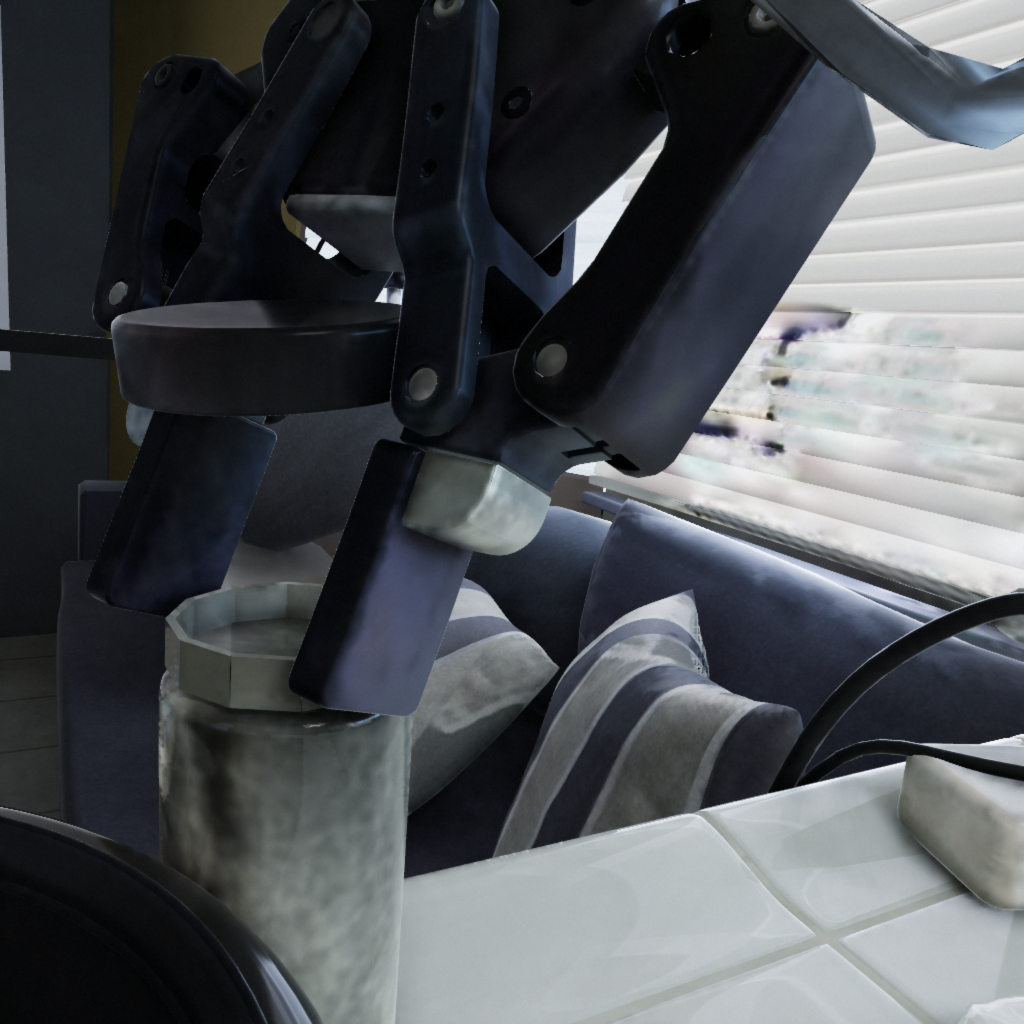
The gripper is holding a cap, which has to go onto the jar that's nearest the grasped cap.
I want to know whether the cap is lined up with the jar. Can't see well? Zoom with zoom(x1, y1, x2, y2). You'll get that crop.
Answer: zoom(10, 180, 590, 760)
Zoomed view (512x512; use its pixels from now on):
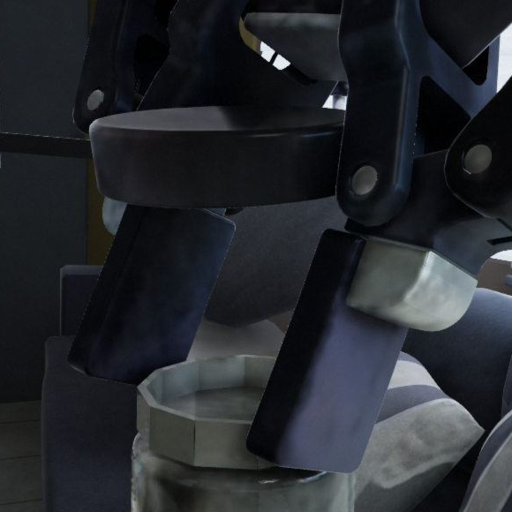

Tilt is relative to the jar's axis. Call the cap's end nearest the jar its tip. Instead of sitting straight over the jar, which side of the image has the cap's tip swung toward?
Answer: Right

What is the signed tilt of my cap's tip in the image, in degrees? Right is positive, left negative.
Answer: 7°

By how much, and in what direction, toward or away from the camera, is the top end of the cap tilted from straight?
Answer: 6° toward the camera

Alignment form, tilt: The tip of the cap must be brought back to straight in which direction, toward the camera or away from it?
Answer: The tip must be brought back 6° toward the camera.

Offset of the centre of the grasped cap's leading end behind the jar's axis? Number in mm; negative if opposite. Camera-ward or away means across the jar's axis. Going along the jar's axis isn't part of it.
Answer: -0.8

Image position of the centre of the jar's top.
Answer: [250, 385]

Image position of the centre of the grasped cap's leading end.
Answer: [239, 181]

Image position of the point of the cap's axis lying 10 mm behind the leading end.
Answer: [234, 122]

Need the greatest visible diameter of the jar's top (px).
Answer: 215 px

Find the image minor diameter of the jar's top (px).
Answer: 69 px

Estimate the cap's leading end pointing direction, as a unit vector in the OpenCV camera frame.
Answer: [0.00, 0.95, 0.32]

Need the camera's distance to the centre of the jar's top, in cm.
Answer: 14.6 cm

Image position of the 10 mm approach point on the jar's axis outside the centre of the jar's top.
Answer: [252, 332]

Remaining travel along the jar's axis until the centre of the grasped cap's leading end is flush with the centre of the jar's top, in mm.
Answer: 37.1 mm

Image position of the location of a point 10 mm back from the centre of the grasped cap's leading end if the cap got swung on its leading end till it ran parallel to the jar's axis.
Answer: [241, 122]

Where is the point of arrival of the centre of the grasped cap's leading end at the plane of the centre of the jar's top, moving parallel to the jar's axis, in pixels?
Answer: [232, 386]

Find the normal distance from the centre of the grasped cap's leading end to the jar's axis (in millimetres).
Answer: 3.3 mm
